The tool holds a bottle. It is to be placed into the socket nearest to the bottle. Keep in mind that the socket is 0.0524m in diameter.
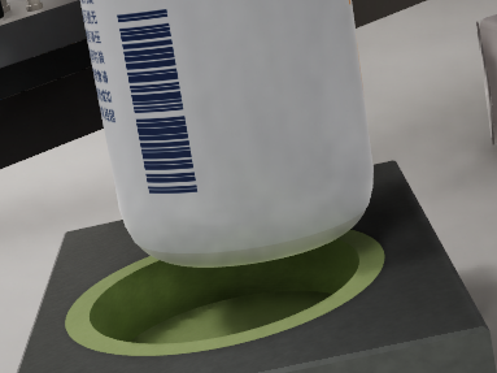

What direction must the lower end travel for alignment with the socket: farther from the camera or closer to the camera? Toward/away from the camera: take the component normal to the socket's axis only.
closer
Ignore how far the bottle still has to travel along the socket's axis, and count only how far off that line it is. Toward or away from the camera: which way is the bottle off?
Away from the camera
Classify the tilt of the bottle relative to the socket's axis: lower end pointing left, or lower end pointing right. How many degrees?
3 deg left
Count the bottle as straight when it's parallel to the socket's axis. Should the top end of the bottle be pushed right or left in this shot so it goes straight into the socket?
Left.
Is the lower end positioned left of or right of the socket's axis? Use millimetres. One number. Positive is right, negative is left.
7.8
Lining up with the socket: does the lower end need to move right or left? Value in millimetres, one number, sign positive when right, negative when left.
-7.8
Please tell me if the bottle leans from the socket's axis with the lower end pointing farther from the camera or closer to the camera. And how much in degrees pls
3 deg closer
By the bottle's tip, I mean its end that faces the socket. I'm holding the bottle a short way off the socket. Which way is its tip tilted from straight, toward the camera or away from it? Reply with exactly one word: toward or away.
toward
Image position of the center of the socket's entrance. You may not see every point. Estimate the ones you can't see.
(222, 284)
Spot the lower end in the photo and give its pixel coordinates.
(253, 237)
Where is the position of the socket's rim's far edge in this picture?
(215, 242)
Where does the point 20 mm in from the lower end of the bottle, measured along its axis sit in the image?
(237, 138)
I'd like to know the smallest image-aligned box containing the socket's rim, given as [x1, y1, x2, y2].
[89, 233, 358, 343]
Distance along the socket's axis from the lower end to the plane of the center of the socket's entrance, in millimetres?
3.5 mm
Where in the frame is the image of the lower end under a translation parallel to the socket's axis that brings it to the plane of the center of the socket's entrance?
(256, 253)
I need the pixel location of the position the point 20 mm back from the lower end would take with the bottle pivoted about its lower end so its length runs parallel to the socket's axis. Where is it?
(231, 140)
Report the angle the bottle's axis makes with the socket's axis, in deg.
5
